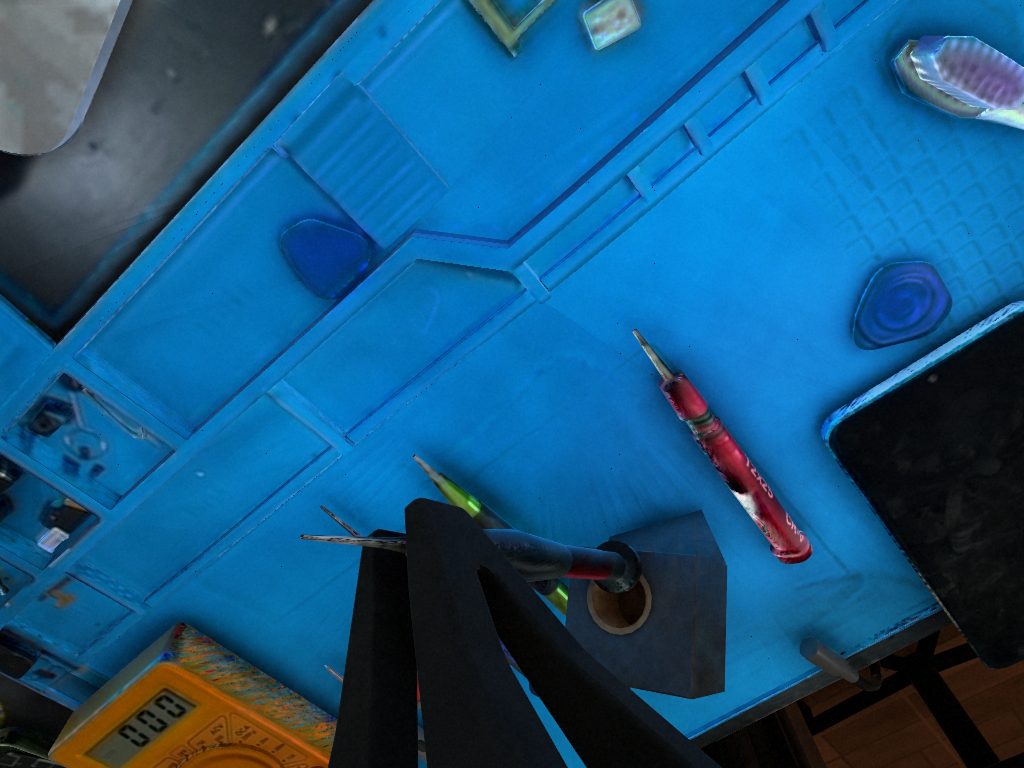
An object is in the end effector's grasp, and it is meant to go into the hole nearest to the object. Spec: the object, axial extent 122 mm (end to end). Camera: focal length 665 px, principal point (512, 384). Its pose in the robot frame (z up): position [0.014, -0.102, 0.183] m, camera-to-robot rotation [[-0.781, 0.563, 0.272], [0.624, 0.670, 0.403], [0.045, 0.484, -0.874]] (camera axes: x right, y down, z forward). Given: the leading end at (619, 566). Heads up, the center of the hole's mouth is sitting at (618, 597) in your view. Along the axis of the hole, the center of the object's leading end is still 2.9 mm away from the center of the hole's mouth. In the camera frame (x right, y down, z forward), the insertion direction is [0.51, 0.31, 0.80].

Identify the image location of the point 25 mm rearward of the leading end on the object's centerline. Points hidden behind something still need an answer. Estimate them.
(584, 563)
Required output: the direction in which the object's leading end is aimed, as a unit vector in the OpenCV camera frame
[0.50, 0.26, 0.83]
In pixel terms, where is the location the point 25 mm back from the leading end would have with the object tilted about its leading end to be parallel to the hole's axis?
(583, 558)
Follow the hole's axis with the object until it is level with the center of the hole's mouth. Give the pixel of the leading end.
(623, 567)
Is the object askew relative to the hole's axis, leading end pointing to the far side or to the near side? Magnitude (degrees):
1° to the far side
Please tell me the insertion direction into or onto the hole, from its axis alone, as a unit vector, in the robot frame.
[0.00, 0.85, -0.53]
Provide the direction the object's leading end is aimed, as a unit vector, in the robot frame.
[-0.02, 0.82, -0.57]
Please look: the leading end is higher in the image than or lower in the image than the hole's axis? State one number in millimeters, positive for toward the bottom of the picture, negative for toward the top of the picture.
-8.6
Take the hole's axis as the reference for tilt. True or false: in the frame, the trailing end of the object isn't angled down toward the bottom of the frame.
False
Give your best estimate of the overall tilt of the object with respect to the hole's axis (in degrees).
3
